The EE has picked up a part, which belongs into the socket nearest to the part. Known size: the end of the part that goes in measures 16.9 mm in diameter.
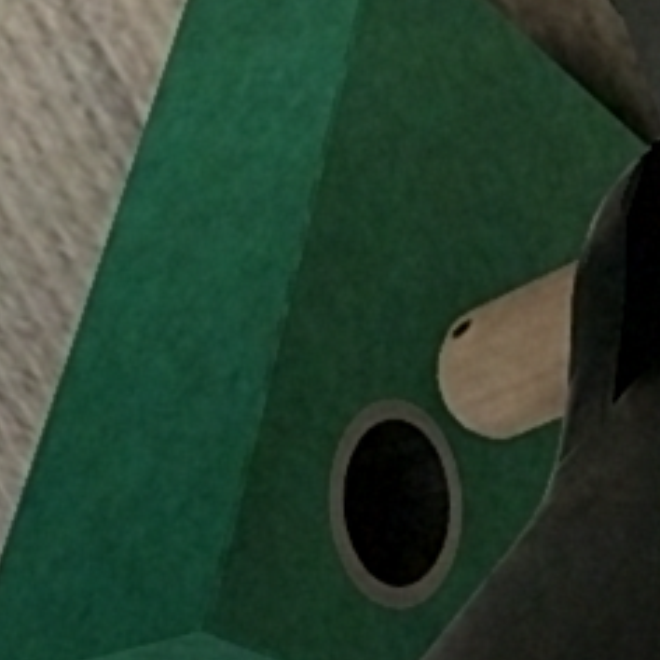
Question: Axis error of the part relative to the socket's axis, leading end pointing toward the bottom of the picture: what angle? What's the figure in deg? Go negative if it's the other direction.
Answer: +6
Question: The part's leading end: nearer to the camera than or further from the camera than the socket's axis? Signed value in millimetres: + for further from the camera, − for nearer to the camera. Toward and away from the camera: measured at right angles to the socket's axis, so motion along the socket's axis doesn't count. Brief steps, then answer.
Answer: Leading end at (485, 376), socket at (398, 501)
Gap along the axis ≈ 20.6 mm
Pushed straight in, it lands at (351, 413)
Its miss has a component of 33.4 px nearer to the camera
Scale that way ≈ 5.09 px/mm
Offset = 33.4 / 5.09 = 6.6 mm
Final answer: -6.6
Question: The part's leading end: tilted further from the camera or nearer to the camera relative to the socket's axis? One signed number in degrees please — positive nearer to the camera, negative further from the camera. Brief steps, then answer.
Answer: Leading end at (485, 376)
10 mm back along its center line: (537, 353)
If it were straight, that would be at (551, 358)
The difference has a component of 10.8 px nearer to the camera
At about 4.48 px/mm, that's 10.8 / 4.48 = 2.4 mm
Its tail end leans asin(2.4 / 10) = 14° that way, so its leading end points further from the camera
Final answer: -14
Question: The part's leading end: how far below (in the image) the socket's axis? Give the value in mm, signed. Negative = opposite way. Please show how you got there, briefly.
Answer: Leading end at (485, 376), socket at (398, 501)
Gap along the axis ≈ 20.6 mm
Pushed straight in, it lands at (351, 413)
Its miss has a component of 97.4 px toward the top of the picture
Scale that way ≈ 7.74 px/mm
Offset = 97.4 / 7.74 = 12.6 mm
Final answer: -12.6
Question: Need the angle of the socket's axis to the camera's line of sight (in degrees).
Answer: 53 degrees
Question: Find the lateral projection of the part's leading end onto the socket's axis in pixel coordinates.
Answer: (530, 466)
